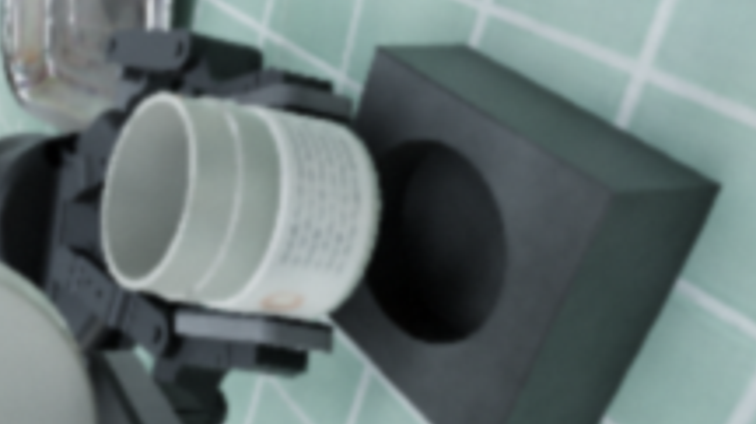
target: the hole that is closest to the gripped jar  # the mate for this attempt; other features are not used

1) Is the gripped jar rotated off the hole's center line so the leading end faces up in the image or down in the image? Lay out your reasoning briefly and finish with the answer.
Leading end at (318, 222)
30 mm back along its center line: (206, 201)
If it were straight, that would be at (205, 230)
The difference has a component of 28.2 px up in the image
At about 4.27 px/mm, that's 28.2 / 4.27 = 6.6 mm
Its rear end leans asin(6.6 / 30) = 13° that way, so its leading end points down in the image
Answer: down
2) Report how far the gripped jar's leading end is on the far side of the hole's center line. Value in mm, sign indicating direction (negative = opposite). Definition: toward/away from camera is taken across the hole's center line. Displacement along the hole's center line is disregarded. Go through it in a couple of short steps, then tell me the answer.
Leading end at (318, 222), hole at (423, 241)
Gap along the axis ≈ 29.6 mm
Pushed straight in, it lands at (423, 215)
Its miss has a component of 2.6 px toward the camera
Scale that way ≈ 2.91 px/mm
Offset = 2.6 / 2.91 = 0.9 mm
Answer: -0.9
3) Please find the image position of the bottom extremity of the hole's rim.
(435, 344)
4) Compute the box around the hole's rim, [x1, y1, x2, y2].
[355, 138, 506, 344]
